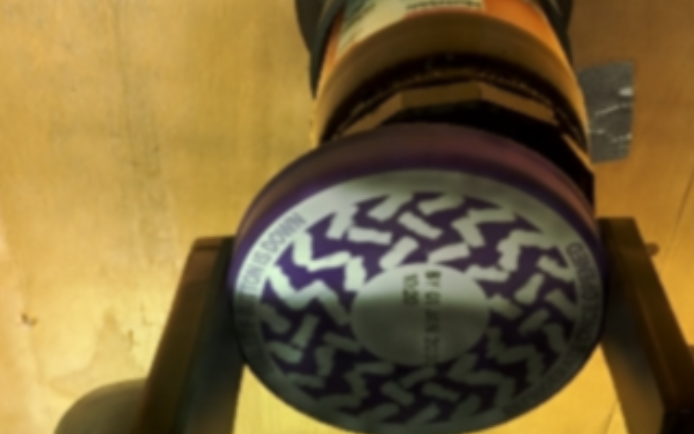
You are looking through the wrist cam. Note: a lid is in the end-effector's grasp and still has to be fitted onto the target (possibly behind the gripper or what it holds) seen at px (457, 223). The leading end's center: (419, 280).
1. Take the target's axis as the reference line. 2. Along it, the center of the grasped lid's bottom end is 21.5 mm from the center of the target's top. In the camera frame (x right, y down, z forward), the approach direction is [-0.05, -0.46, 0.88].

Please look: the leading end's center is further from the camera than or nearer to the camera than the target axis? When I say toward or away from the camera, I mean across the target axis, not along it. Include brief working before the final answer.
Leading end at (419, 280), target at (457, 223)
Gap along the axis ≈ 21.5 mm
Pushed straight on, it lands at (418, 208)
Its miss has a component of 17.9 px nearer to the camera
Scale that way ≈ 3.8 px/mm
Offset = 17.9 / 3.8 = 4.7 mm
Final answer: Nearer

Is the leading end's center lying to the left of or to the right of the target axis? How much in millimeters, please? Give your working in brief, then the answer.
Leading end at (419, 280), target at (457, 223)
Gap along the axis ≈ 21.5 mm
Pushed straight on, it lands at (418, 208)
Its miss has a component of 38.5 px to the left
Scale that way ≈ 4.73 px/mm
Offset = 38.5 / 4.73 = 8.1 mm
Final answer: Left, 8.1 mm

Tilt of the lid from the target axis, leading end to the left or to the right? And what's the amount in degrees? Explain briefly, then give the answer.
Leading end at (419, 280)
10 mm back along its center line: (420, 322)
If it were straight, that would be at (420, 321)
The difference has a component of 0.4 px to the left
At about 5.91 px/mm, that's 0.4 / 5.91 = 0.1 mm
Its tail end leans asin(0.1 / 10) = 1° that way, so its leading end points to the right
Final answer: Right, 1°

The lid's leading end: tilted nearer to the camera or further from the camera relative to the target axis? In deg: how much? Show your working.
If it were straight, the lid would be seen about 43° from end-on
It's seen about 44° from end-on
Its tail end leans 44 - 43 = 1° further from the camera, so its leading end points nearer to the camera
Final answer: Nearer, 1°
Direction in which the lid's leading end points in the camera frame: [-0.04, -0.48, 0.88]
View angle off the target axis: 38°
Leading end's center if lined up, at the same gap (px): (465, 296)
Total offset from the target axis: 9.4 mm
